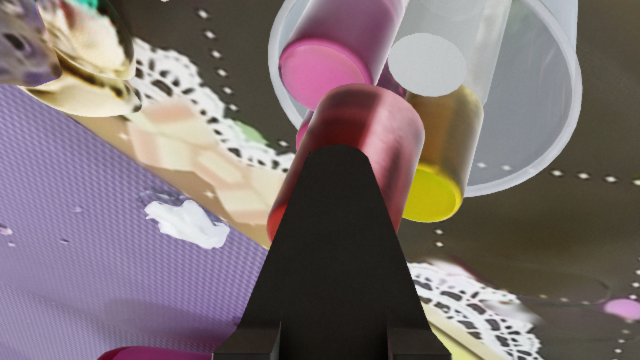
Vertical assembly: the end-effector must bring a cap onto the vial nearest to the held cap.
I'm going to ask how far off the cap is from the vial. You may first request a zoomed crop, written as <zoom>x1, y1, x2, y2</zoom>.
<zoom>240, 0, 520, 280</zoom>
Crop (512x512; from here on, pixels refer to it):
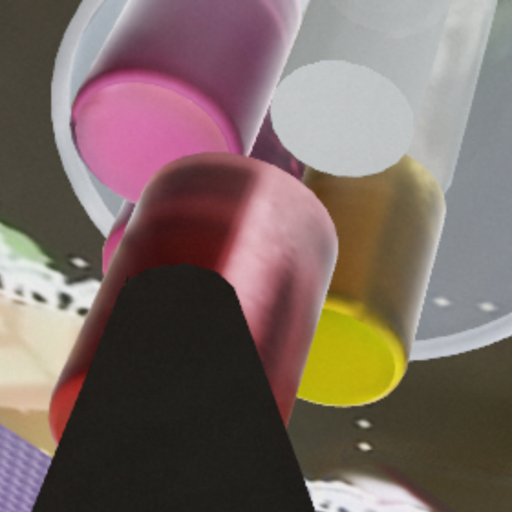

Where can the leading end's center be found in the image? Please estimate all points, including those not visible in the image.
(237, 231)

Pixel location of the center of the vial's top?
(341, 120)

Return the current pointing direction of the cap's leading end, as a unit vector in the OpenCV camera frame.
[0.30, -0.73, 0.62]

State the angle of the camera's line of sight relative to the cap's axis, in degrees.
47°

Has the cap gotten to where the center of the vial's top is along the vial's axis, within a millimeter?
no

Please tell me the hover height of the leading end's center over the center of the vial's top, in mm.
13.1 mm

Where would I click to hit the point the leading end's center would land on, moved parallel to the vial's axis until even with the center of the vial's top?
(275, 130)

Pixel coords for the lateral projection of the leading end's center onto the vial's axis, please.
(306, 223)

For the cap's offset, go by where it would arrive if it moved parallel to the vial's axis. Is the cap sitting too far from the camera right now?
Yes

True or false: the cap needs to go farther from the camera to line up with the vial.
False

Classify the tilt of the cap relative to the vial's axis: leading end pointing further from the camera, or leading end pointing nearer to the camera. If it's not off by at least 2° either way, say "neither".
neither

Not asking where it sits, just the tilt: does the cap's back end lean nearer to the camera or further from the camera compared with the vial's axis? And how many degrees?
0°
